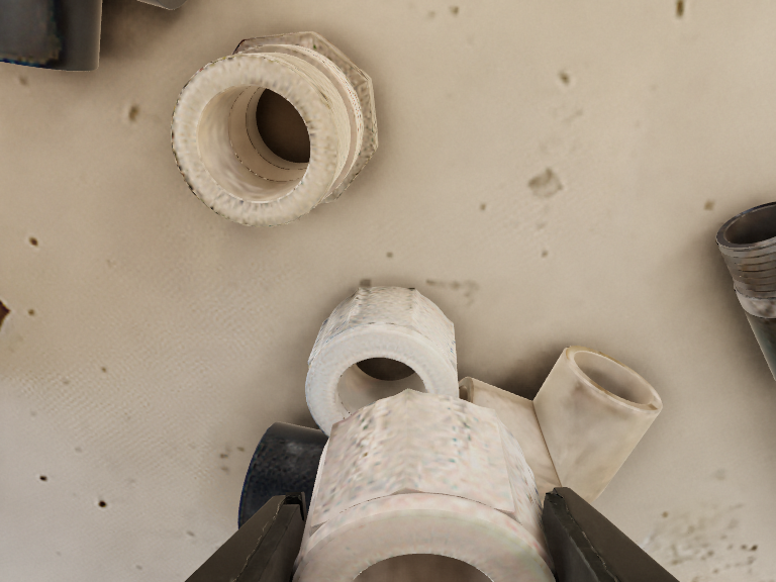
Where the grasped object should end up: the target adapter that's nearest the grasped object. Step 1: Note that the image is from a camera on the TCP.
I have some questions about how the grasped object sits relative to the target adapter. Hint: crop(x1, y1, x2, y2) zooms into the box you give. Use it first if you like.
crop(240, 142, 680, 582)
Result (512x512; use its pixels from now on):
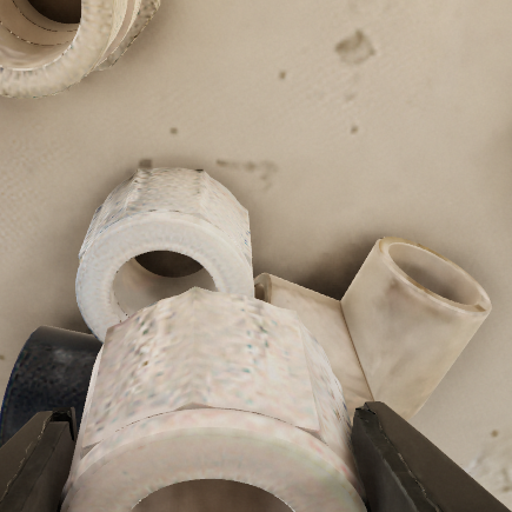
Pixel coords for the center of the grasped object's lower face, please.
[211, 391]
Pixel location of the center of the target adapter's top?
[163, 297]
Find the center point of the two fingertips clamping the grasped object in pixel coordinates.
[211, 443]
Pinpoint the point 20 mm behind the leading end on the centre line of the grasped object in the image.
[212, 500]
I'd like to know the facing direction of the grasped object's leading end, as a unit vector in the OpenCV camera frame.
[0.05, -0.41, 0.91]
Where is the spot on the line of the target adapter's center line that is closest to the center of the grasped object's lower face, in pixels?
[146, 422]
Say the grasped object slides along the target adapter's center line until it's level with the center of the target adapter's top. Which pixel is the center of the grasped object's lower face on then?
[213, 271]
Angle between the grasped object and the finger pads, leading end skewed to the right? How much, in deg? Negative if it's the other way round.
1
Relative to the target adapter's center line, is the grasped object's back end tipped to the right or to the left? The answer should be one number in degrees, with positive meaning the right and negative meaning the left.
1
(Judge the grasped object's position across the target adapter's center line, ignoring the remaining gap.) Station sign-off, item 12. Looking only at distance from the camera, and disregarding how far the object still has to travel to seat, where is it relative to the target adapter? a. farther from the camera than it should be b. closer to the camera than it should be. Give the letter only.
b
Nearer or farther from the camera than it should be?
nearer
